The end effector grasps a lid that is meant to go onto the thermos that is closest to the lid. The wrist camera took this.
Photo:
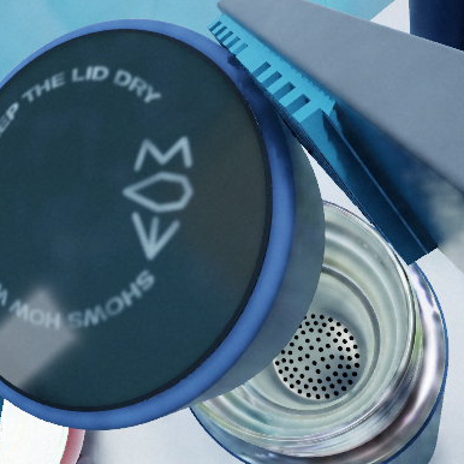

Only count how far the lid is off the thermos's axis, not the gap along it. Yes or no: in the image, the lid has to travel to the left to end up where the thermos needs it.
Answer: No
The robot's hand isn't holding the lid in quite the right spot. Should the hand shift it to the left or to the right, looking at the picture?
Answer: It should shift it to the right.
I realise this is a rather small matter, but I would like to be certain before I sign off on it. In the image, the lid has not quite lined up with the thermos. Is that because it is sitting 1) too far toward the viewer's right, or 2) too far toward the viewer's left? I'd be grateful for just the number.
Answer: 2
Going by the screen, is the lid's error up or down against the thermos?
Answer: The error is up on the screen.
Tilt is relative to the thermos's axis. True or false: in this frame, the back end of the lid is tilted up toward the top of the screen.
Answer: False
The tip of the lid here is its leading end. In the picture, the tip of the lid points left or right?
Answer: right
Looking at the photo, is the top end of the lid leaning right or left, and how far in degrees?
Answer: Left, 3°
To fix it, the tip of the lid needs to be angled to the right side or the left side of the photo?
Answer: It needs to be angled to the left side.
